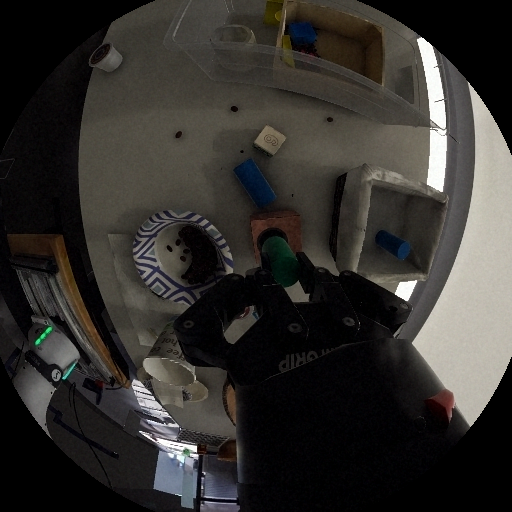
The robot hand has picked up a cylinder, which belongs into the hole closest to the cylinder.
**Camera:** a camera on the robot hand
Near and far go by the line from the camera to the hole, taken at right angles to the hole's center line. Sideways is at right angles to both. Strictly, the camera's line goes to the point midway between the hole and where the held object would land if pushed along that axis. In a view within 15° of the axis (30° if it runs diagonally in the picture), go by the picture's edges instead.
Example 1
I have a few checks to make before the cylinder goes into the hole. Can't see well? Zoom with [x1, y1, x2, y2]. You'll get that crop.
[210, 200, 310, 300]
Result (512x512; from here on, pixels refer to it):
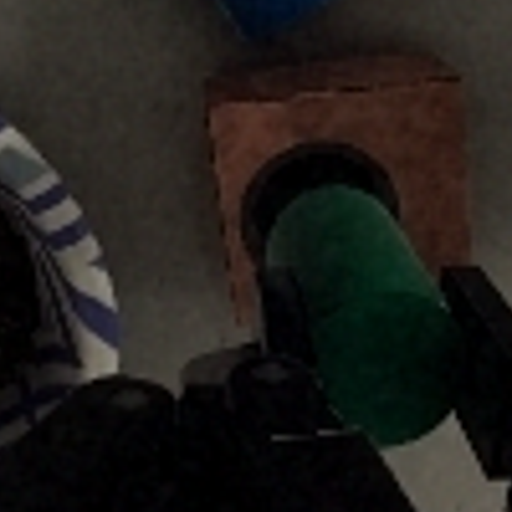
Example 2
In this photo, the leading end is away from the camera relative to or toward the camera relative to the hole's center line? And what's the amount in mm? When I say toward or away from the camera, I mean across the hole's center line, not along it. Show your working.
Leading end at (333, 248), hole at (320, 219)
Gap along the axis ≈ 33.3 mm
Pushed straight in, it lands at (313, 199)
Its miss has a component of 20.8 px toward the camera
Scale that way ≈ 3.75 px/mm
Offset = 20.8 / 3.75 = 5.5 mm
Final answer: 5.5 mm toward
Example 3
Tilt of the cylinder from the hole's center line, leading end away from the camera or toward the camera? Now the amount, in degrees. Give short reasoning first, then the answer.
If it were straight, the cylinder would be seen about 23° from end-on
It's seen about 22° from end-on
Its rear end leans 23 - 22 = 1° toward the camera, so its leading end points away from the camera
Final answer: 1 deg away
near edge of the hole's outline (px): (296, 158)
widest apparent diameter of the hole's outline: 136 px
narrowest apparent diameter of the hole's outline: 127 px
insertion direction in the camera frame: [-0.05, -0.40, 0.91]
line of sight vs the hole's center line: 21 deg
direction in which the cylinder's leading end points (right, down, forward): [-0.05, -0.38, 0.92]
